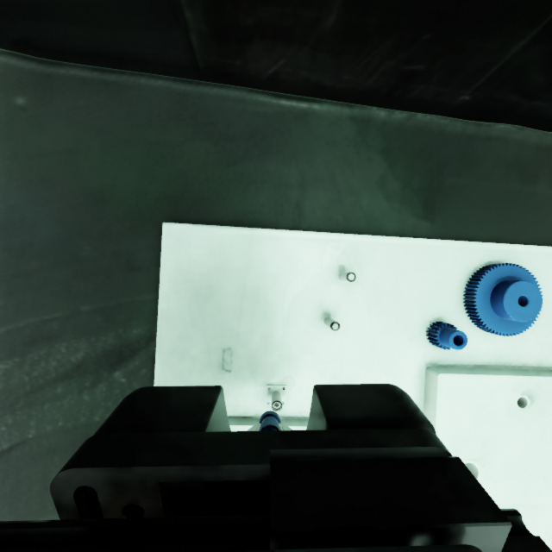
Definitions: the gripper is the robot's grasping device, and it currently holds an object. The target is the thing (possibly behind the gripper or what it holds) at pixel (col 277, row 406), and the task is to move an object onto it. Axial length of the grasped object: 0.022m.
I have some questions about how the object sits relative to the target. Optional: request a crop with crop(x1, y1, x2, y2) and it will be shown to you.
crop(230, 370, 330, 470)
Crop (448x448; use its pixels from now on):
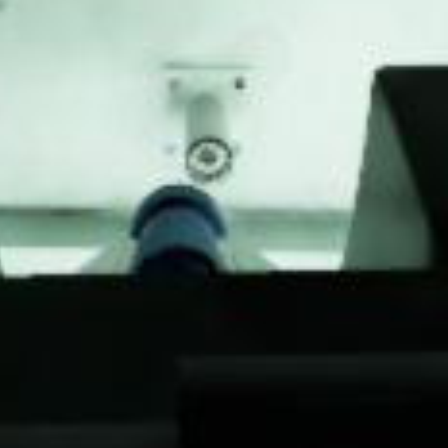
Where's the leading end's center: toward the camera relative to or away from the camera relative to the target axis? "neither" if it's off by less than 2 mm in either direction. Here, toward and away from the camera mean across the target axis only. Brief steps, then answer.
Leading end at [178, 231], target at [209, 163]
Gap along the axis ≈ 21.4 mm
Pushed straight on, it lands at [175, 147]
Its miss has a component of 19.3 px toward the camera
Scale that way ≈ 5.8 px/mm
Offset = 19.3 / 5.8 = 3.3 mm
Answer: toward
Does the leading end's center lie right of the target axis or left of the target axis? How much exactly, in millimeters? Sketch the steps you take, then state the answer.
Leading end at [178, 231], target at [209, 163]
Gap along the axis ≈ 21.4 mm
Pushed straight on, it lands at [175, 147]
Its miss has a component of 33.1 px left
Scale that way ≈ 5.81 px/mm
Offset = 33.1 / 5.81 = 5.7 mm
Answer: left, 5.7 mm
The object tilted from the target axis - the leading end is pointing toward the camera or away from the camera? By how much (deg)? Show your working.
Leading end at [178, 231]
10 mm back along its center line: [177, 274]
If it were straight, that would be at [179, 280]
The difference has a component of 5.8 px toward the camera
At about 7.17 px/mm, that's 5.8 / 7.17 = 0.8 mm
Its tail end leans asin(0.8 / 10) = 5° that way, so its leading end points away from the camera
Answer: away, 5 degrees
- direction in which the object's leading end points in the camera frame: [-0.02, 0.08, 1.00]
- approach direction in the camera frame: [-0.05, 0.00, 1.00]
